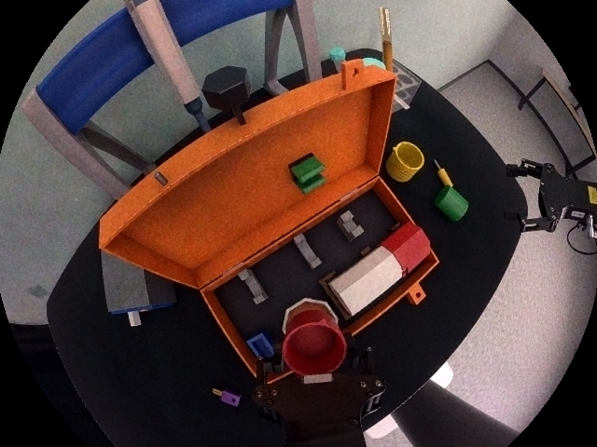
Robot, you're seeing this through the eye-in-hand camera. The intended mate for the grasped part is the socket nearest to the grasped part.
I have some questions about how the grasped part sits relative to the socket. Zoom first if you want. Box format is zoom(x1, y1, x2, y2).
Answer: zoom(260, 280, 360, 380)
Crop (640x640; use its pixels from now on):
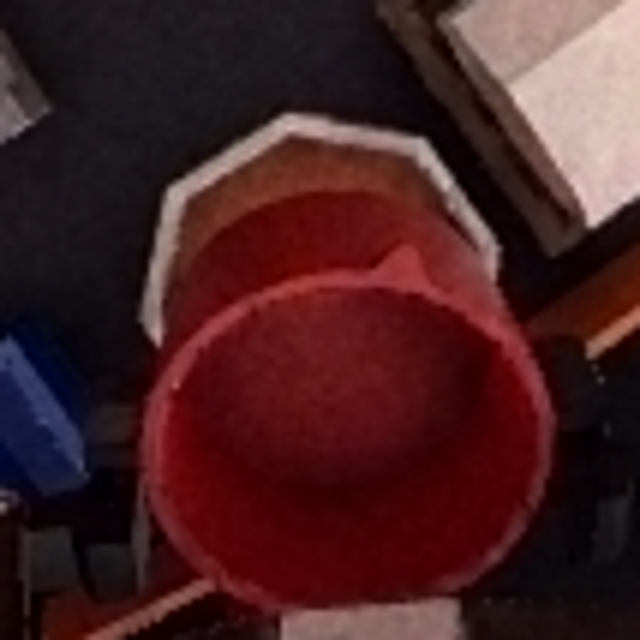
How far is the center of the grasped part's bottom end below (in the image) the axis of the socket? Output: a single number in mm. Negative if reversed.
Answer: 0.5
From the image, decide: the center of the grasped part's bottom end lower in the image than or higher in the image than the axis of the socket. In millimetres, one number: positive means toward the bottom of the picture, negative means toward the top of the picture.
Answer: 0.5
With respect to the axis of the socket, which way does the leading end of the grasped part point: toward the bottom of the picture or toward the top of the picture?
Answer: up
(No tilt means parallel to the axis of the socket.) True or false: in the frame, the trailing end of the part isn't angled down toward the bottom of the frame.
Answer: False
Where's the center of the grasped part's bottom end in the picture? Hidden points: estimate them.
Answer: (334, 347)
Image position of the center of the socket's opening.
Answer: (321, 289)
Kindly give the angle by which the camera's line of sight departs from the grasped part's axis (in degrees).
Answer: 22.2
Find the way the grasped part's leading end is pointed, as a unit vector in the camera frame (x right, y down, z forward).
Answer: [0.02, 0.14, 0.99]
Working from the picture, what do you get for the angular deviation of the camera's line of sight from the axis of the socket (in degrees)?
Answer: 13.3
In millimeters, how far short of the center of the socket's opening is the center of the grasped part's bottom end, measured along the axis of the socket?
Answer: Can't tell exactly from nearly end-on: probably 22 to 50 mm. A side view would settle it.
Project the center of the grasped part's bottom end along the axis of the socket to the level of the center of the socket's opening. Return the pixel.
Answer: (324, 291)
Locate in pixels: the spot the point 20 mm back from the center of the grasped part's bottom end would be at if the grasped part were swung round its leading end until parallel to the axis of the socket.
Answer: (341, 381)
